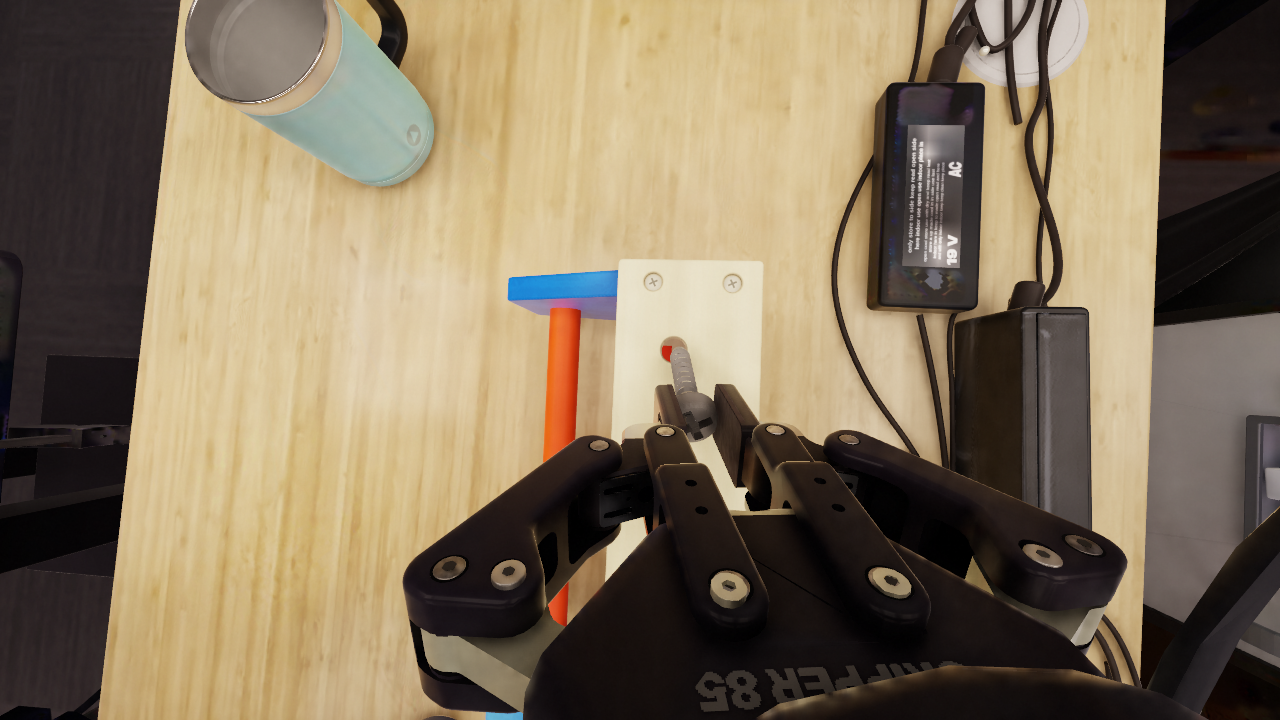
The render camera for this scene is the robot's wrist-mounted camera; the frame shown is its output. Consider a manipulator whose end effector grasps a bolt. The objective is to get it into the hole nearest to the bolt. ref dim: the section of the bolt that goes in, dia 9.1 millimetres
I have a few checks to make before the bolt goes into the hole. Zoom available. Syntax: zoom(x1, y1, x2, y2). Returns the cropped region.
zoom(600, 270, 730, 400)
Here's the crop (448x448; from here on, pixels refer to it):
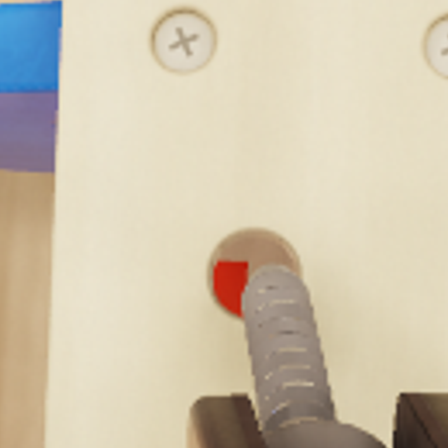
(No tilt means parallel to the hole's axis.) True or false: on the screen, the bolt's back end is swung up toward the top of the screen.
False
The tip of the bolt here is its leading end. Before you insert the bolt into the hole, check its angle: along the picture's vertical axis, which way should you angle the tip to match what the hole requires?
Down
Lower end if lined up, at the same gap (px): [253, 271]
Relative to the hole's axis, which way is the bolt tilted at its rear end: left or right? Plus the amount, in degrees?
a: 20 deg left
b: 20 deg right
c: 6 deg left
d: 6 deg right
d
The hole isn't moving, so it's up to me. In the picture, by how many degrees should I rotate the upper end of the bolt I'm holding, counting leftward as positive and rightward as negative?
6°
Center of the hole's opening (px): [254, 274]
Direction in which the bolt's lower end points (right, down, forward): [-0.03, -0.56, 0.82]
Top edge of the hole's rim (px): [253, 230]
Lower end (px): [271, 281]
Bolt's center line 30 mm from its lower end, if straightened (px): [270, 264]
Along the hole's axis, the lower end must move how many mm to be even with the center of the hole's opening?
Can't tell exactly from nearly end-on: probably 0 to 16 mm. A side view would settle it.
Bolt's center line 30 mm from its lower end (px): [298, 421]
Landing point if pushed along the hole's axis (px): [272, 284]
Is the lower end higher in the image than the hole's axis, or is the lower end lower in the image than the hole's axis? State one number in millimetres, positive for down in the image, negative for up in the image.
1.3
